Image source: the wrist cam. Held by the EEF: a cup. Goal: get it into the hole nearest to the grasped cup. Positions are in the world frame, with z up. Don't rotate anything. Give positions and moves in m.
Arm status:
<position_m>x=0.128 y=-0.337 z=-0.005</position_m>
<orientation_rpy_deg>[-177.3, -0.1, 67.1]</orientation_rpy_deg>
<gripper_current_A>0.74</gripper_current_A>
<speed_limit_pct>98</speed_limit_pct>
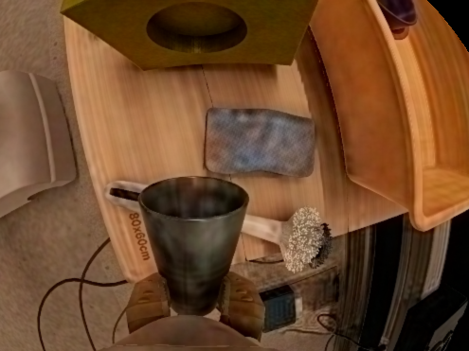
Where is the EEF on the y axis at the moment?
-0.337
